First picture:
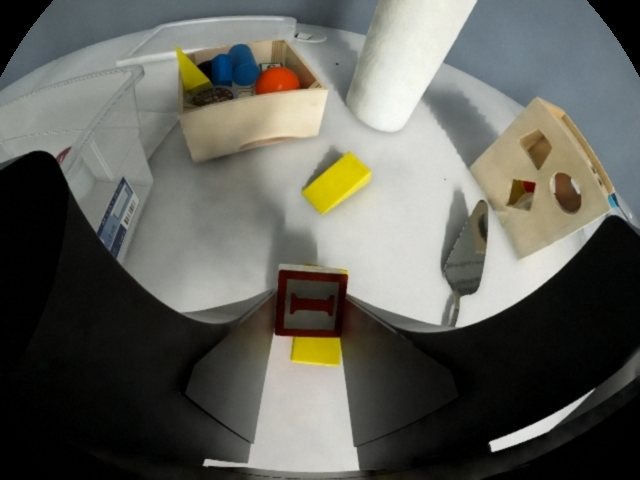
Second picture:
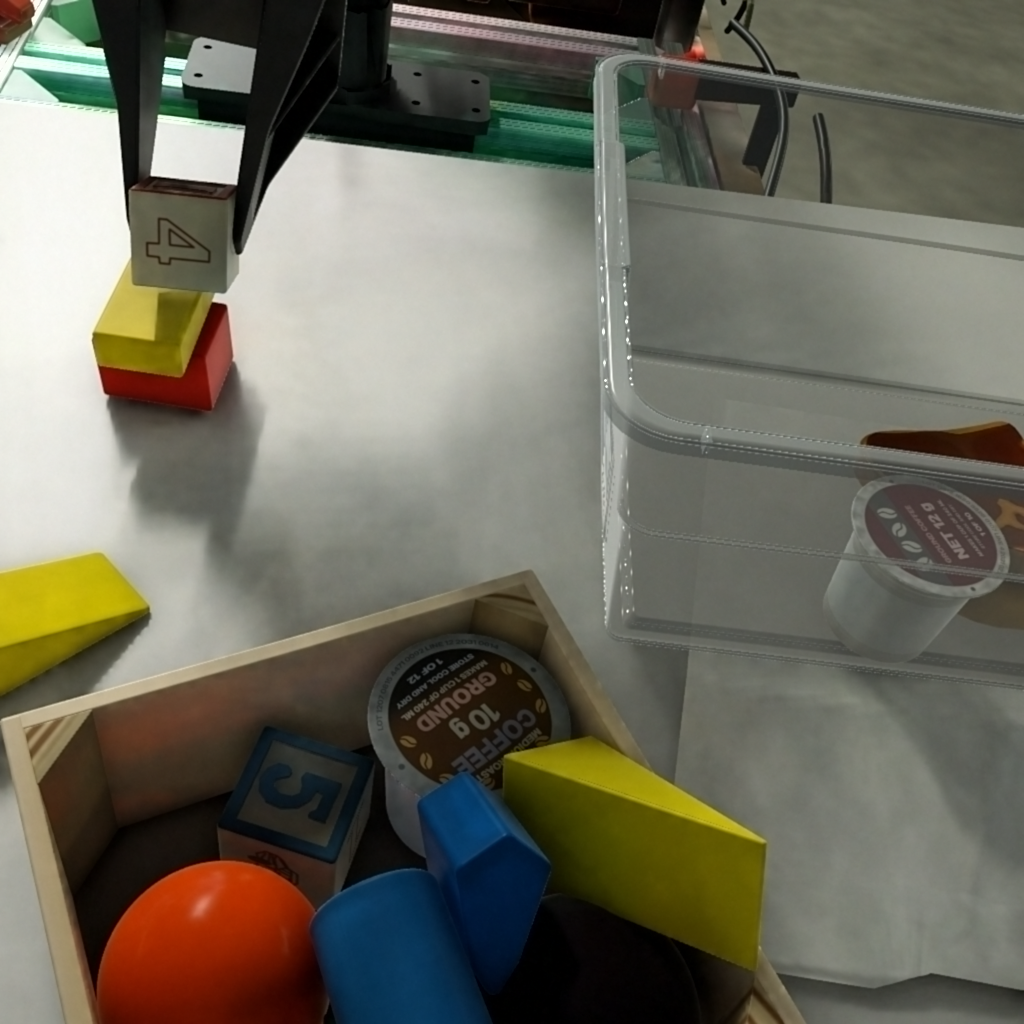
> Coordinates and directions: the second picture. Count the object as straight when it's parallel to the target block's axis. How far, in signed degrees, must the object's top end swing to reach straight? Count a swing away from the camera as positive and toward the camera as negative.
-22°
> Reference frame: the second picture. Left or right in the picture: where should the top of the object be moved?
Left
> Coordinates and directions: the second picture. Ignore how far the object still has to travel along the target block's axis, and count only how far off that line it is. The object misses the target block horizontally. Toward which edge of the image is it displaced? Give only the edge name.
right
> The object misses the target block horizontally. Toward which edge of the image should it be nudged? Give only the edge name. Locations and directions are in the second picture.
left
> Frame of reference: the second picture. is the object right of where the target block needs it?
yes
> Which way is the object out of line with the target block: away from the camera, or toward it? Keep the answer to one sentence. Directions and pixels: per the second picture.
It is out of line toward the camera.
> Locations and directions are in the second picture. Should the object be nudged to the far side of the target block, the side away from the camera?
Yes
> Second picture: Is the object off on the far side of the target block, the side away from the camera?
No
